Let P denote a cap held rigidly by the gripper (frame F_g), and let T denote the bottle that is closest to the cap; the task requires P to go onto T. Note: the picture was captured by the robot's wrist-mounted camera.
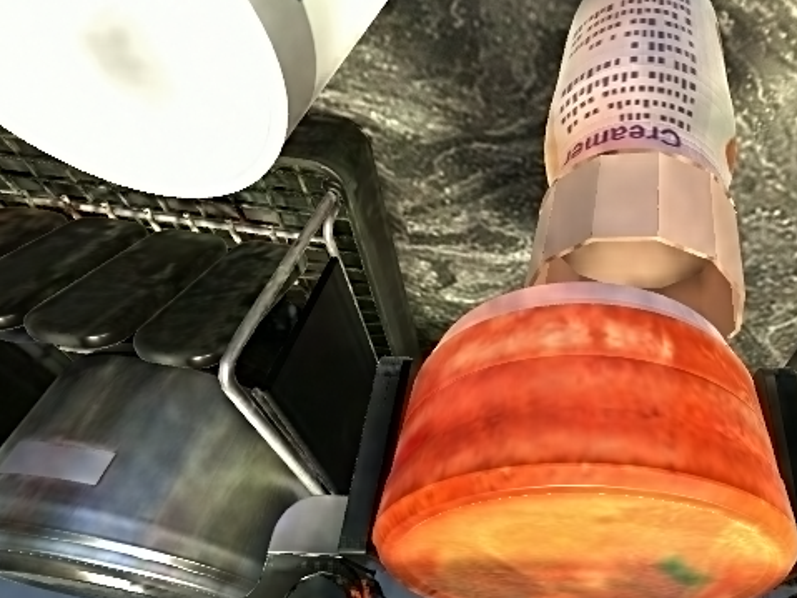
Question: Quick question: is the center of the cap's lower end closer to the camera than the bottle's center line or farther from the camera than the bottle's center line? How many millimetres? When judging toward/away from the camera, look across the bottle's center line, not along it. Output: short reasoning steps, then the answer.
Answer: Leading end at (581, 386), bottle at (631, 312)
Gap along the axis ≈ 39.1 mm
Pushed straight on, it lands at (595, 256)
Its miss has a component of 52.7 px closer to the camera
Scale that way ≈ 2.28 px/mm
Offset = 52.7 / 2.28 = 23.1 mm
=> closer, 23.1 mm
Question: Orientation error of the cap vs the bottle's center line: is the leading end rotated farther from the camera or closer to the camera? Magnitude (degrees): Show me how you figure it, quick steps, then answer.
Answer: Leading end at (581, 386)
30 mm back along its center line: (582, 525)
If it were straight, that would be at (566, 528)
The difference has a component of 3.8 px closer to the camera
At about 1.68 px/mm, that's 3.8 / 1.68 = 2.3 mm
Its back end leans asin(2.3 / 30) = 4° that way, so its leading end points farther from the camera
=> farther, 4 degrees
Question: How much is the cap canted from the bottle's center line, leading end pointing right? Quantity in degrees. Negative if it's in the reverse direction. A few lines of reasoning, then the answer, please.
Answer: Leading end at (581, 386)
30 mm back along its center line: (582, 525)
If it were straight, that would be at (566, 528)
The difference has a component of 16.1 px right
At about 5.44 px/mm, that's 16.1 / 5.44 = 3.0 mm
Its back end leans asin(3.0 / 30) = 6° that way, so its leading end points left
=> -6
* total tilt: 7 degrees
